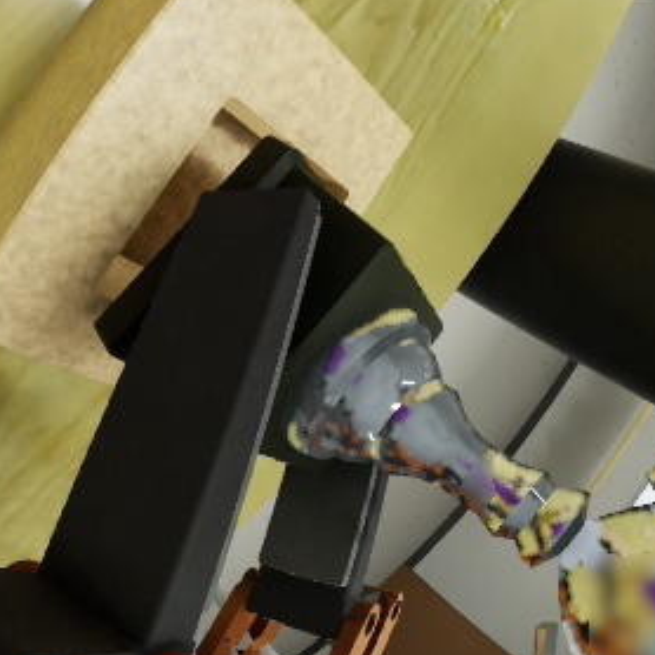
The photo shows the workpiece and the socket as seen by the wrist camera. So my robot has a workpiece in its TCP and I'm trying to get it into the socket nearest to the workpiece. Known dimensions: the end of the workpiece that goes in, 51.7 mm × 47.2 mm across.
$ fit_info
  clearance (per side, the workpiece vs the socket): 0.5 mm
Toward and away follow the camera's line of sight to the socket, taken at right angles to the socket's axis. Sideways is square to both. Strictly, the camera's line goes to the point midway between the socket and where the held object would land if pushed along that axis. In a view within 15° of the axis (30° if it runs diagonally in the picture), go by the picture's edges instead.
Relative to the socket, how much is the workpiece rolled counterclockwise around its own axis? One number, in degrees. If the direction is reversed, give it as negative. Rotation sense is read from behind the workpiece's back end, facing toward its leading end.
-10.2
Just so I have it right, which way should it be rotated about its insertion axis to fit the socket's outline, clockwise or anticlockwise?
Anticlockwise
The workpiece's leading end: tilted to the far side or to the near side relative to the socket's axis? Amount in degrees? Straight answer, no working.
Near side, 5.3°
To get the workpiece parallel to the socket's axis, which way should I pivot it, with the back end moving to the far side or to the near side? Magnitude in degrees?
Near side, 5.3°
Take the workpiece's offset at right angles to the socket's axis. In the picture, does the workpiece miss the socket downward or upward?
It misses downward in the picture.
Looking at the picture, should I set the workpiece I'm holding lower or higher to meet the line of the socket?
higher
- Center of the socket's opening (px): (235, 239)
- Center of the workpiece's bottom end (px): (241, 283)
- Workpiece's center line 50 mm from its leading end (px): (415, 429)
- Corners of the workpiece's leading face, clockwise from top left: (269, 130), (355, 244), (221, 395), (89, 327)
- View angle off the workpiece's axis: 49.4°
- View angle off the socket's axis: 40.4°
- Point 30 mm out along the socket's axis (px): (309, 303)
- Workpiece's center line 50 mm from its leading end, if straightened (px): (402, 430)
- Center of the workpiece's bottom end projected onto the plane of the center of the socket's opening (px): (215, 257)
